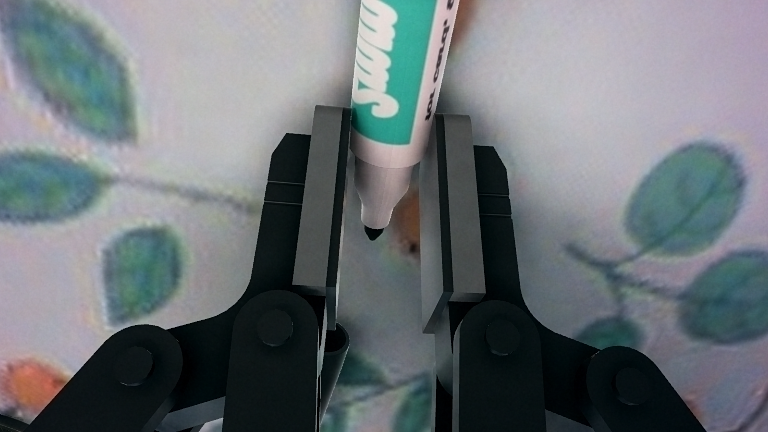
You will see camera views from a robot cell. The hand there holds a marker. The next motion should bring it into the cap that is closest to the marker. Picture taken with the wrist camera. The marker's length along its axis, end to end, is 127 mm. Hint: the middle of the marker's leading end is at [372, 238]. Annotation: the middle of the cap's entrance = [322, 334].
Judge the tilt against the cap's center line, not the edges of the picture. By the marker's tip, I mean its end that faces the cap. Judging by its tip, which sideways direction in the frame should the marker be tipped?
Left
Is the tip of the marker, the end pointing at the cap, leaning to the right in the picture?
Yes
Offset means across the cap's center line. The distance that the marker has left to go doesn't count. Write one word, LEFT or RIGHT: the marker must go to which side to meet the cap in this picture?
LEFT
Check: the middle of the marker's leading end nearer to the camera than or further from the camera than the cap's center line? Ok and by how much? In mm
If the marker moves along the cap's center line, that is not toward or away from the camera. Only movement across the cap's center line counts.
2.2 mm nearer
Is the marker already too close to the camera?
Yes
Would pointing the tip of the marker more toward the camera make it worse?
No
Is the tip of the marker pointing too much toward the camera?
No
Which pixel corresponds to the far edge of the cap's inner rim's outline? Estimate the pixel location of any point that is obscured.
[327, 320]
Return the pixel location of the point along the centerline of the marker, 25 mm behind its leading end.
[386, 150]
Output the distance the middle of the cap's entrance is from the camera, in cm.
14.8 cm
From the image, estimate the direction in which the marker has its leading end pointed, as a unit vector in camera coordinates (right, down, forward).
[-0.13, 0.74, 0.66]
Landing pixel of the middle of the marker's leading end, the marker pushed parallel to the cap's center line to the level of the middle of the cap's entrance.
[337, 345]
